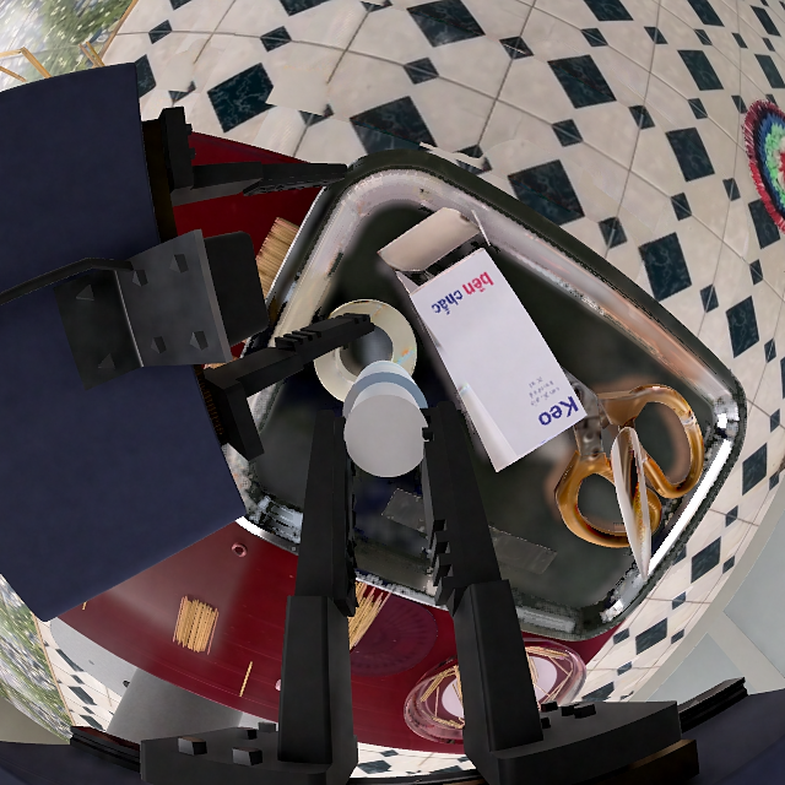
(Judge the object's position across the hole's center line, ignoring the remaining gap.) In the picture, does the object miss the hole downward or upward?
It misses downward in the picture.

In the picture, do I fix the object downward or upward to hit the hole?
Fix it upward in the picture.

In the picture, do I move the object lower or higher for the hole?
Move it higher in the picture.

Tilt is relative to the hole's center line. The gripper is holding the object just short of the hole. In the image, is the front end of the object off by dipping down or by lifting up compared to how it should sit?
down

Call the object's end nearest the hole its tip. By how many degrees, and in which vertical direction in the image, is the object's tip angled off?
5° down

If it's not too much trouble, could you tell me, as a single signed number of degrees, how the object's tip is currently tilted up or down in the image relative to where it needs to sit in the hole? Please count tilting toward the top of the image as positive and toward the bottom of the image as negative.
-5°

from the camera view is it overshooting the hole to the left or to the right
to the right
